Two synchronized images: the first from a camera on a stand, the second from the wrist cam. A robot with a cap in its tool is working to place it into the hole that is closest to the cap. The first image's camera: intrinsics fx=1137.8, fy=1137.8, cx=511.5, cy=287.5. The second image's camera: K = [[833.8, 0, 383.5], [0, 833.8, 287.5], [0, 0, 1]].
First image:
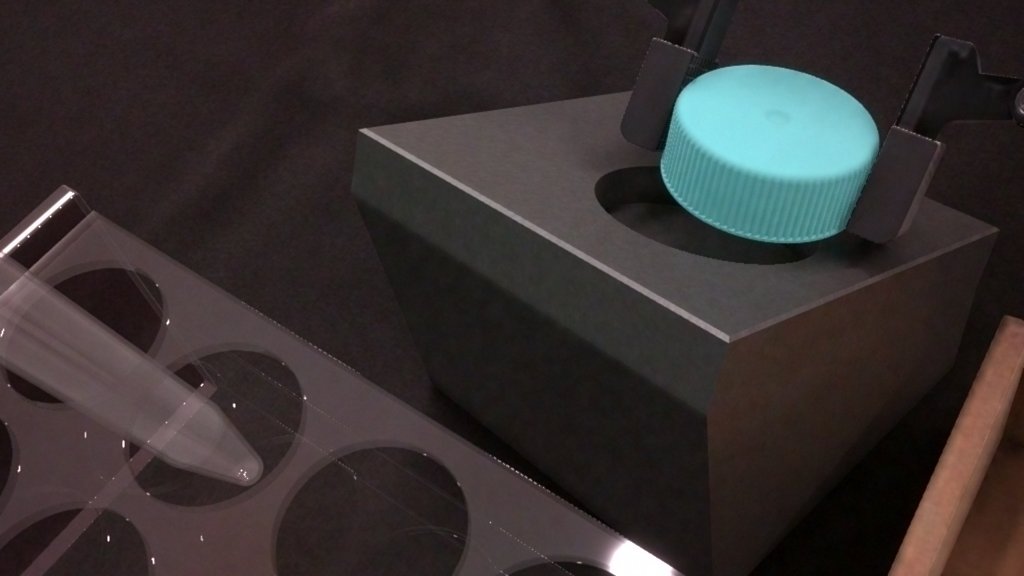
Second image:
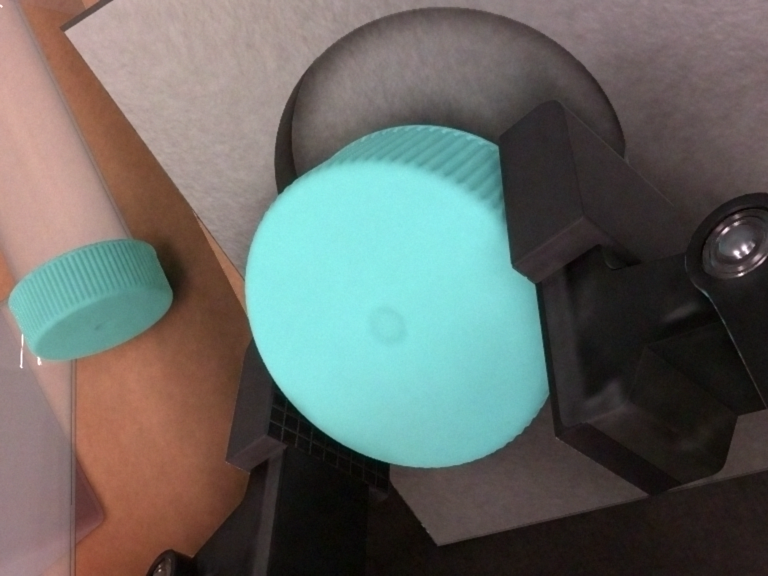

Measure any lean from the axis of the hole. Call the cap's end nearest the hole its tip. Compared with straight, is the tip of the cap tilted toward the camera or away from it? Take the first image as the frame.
The tip is tilted 16° away from the camera.
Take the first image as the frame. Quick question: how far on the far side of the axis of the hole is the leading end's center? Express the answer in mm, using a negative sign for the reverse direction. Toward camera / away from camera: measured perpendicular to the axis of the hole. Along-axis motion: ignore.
3.7
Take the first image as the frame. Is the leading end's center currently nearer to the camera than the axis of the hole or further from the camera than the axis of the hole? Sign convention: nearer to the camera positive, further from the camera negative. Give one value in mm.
-3.7
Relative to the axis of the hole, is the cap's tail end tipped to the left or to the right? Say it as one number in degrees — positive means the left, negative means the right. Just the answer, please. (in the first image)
1
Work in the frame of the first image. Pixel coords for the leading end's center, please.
(761, 178)
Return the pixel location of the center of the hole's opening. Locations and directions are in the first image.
(707, 211)
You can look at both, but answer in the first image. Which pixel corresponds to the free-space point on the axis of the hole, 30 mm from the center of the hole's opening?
(753, 43)
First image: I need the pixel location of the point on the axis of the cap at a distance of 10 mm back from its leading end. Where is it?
(774, 130)
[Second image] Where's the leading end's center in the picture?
(430, 280)
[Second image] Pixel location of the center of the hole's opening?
(445, 186)
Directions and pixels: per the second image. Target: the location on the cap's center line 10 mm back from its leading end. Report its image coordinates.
(396, 315)
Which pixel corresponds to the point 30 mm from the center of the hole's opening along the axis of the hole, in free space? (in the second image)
(404, 348)
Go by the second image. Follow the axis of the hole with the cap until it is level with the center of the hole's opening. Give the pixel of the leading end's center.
(438, 247)
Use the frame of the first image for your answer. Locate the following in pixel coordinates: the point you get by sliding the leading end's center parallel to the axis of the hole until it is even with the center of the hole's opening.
(750, 215)
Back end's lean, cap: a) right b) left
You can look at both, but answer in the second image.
b
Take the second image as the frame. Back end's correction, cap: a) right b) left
a
